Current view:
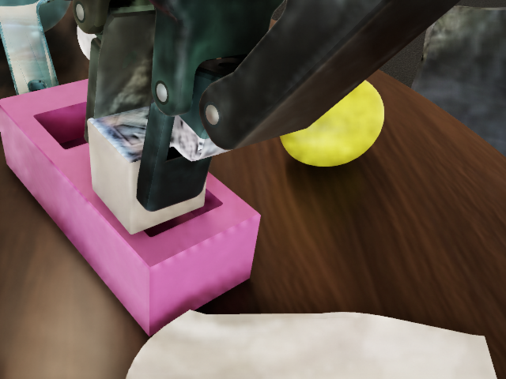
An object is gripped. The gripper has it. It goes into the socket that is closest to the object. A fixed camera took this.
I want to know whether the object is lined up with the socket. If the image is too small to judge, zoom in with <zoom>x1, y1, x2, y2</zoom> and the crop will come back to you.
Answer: <zoom>20, 120, 250, 350</zoom>
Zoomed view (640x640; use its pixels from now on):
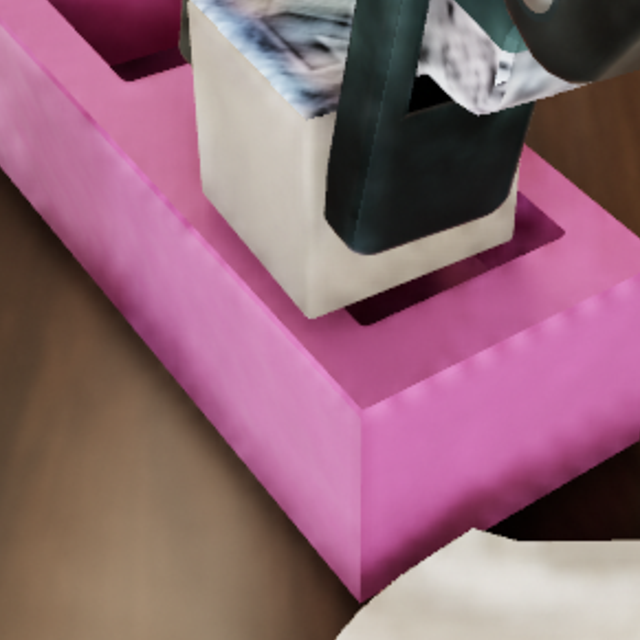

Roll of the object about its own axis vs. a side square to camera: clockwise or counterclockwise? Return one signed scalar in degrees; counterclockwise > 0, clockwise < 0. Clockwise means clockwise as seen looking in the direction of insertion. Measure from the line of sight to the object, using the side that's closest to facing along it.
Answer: 32

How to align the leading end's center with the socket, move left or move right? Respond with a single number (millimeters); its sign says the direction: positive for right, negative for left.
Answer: 6

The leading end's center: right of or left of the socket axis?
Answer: Left

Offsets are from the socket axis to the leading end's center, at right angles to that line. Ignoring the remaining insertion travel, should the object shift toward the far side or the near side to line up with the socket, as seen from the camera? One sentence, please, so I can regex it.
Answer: It should shift toward the far side.

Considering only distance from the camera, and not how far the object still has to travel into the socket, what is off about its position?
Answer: It is too close to the camera

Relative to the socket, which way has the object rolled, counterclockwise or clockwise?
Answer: Clockwise

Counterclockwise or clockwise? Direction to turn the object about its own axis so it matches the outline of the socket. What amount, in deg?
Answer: 2 deg counterclockwise

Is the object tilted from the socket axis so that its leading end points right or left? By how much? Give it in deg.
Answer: 1 deg left

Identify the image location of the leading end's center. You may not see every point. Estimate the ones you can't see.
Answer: (358, 217)

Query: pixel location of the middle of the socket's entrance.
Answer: (403, 214)

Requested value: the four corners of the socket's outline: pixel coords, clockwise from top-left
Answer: (234, 195), (437, 120), (570, 233), (363, 328)

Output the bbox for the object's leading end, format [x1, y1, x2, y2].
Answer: [197, 127, 517, 324]

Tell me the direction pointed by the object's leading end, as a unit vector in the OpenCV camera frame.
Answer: [-0.14, 0.78, 0.61]

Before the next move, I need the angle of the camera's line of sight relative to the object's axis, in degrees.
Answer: 51

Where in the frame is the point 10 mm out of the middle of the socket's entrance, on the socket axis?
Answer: (405, 150)

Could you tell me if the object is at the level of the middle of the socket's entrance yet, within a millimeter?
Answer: Yes

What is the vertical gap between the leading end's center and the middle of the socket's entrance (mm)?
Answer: 1

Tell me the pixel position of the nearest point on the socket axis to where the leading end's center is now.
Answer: (403, 210)
